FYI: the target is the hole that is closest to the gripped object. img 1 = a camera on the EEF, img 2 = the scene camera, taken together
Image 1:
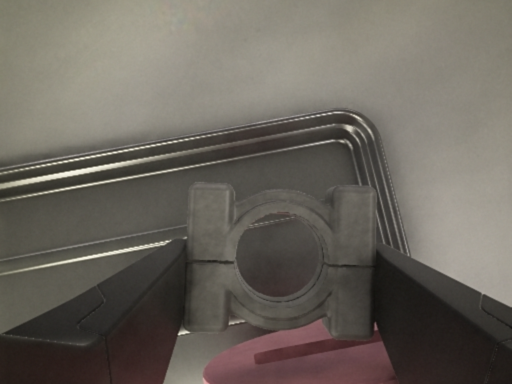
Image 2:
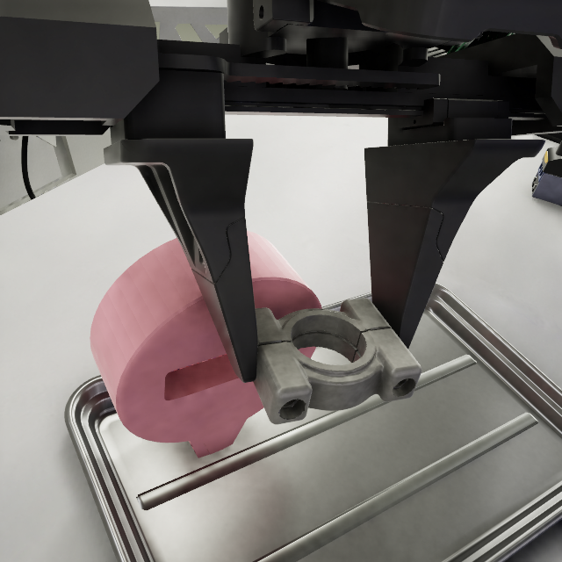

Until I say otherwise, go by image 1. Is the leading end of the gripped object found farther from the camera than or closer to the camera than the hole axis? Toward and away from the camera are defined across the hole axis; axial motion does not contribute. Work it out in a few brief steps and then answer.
Image 1: leading end at (277, 332), hole at (327, 344)
Image 2: leading end at (301, 316), hole at (228, 367)
Let g be the gap along the axis, d the offset away from image 1's camera, and s the offset to the right in image 1
s ≈ -13.9 mm
In image 1 it looks 4.7 mm out along the axis: 0.97 g + 0.22 d + 0.01 s = 4.7
In image 2 it looks 30.3 mm across the axis (right is positive): -0.53 d - 0.85 s = 30.3
Solving: g = 12.9 mm, d = -34.9 mm
So: Closer
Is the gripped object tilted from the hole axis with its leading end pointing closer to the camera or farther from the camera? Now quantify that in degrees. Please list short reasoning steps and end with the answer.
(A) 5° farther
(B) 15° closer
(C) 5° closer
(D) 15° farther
If it were straight, the gripped object would be seen about 80° from end-on
It's seen about 75° from end-on
Its rear end leans 80 - 75 = 5° closer to the camera, so its leading end points farther from the camera
So: A
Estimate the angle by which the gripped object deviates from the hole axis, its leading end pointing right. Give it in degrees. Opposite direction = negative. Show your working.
Leading end at (277, 332)
30 mm back along its center line: (281, 218)
If it were straight, that would be at (258, 220)
The difference has a component of 23.2 px right
At about 3.68 px/mm, that's 23.2 / 3.68 = 6.3 mm
Its rear end leans asin(6.3 / 30) = 12° that way, so its leading end points left
So: -12
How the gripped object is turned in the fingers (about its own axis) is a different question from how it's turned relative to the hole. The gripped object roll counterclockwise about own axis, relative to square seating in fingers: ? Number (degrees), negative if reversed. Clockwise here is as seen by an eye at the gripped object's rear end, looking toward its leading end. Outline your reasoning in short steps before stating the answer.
Across its leading end, its midline runs from (187, 329) to (367, 335)
Square in the fingers, that would run from (187, 329) to (367, 335)
So it's rolled about 0°
So: 0
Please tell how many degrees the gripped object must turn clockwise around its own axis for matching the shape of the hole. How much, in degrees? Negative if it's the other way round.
-1
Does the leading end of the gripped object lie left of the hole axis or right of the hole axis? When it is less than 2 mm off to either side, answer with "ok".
Left
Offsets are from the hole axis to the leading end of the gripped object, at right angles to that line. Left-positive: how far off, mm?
13.9 mm
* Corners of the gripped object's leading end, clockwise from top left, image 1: (190, 323), (360, 328), (376, 343), (183, 337)
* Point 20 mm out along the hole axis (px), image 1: (316, 285)
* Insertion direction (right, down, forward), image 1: [0.17, 0.97, -0.16]
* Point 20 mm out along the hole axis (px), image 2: (253, 407)
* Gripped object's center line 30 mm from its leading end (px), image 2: (337, 377)
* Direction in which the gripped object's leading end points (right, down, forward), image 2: [-0.33, -0.57, 0.75]
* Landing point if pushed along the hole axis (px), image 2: (282, 292)
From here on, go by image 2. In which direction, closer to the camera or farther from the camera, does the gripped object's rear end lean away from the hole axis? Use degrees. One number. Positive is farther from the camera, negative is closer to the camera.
-11
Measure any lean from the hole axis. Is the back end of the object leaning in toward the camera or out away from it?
toward
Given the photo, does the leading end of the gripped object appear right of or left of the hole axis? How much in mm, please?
Right, 32.1 mm
